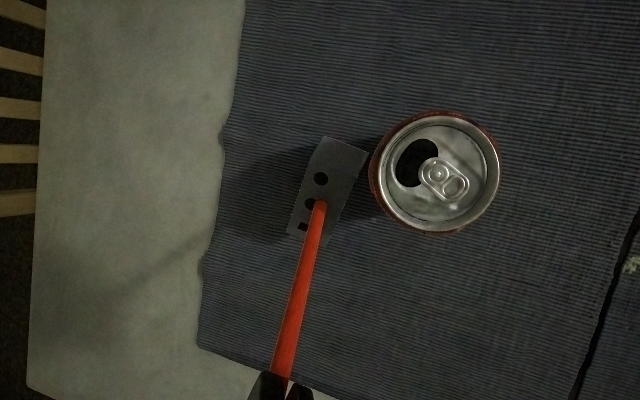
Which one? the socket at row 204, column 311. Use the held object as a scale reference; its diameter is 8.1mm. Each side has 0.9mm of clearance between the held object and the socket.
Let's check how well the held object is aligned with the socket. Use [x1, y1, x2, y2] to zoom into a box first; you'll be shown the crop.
[260, 140, 360, 240]
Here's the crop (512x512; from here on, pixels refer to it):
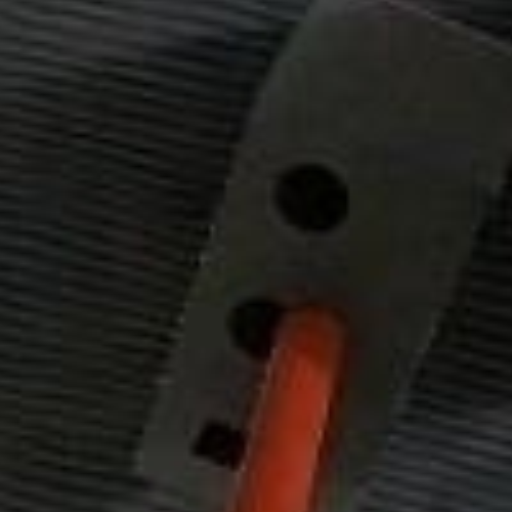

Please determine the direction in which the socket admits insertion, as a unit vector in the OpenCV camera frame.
[0.22, -0.53, 0.82]

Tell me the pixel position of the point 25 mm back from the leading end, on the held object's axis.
(281, 453)

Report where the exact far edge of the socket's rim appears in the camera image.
(251, 355)

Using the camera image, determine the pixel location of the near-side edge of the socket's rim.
(275, 300)

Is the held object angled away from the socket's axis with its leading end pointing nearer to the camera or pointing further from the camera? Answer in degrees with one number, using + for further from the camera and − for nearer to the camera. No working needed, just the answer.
-1

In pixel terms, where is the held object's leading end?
(312, 326)

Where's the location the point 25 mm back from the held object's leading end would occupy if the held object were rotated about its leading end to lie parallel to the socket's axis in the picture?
(264, 443)

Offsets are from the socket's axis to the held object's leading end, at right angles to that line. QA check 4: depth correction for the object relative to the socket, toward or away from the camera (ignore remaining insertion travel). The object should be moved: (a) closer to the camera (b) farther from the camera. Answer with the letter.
b

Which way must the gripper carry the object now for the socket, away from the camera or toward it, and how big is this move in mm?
Away from the camera, 9.1 mm.

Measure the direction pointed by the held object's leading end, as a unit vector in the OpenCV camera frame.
[0.14, -0.57, 0.81]

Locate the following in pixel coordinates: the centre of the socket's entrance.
(263, 328)

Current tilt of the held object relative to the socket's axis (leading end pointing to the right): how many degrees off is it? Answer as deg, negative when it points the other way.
-5

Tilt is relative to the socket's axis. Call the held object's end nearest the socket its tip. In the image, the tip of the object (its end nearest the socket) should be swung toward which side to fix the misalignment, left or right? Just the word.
right

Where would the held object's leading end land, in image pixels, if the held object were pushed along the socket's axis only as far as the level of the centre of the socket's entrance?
(325, 294)

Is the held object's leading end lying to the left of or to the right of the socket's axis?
Right

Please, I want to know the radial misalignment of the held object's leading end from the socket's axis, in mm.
10.8 mm
